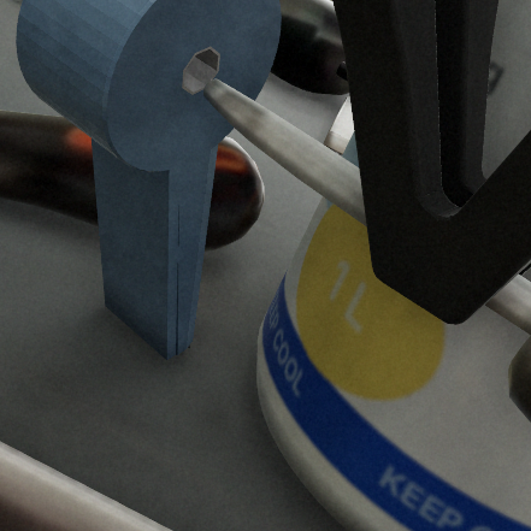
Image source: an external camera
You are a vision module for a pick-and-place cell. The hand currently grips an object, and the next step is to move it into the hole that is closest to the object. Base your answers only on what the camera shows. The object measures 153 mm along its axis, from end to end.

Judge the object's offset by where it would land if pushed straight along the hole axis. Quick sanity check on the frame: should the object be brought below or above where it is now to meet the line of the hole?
Above
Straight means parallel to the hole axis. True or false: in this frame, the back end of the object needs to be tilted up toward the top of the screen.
True
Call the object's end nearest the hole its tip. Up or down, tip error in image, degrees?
Up 2.6°
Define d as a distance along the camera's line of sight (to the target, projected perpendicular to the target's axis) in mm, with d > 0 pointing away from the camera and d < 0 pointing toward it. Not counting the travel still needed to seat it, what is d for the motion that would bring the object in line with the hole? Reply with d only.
0.7
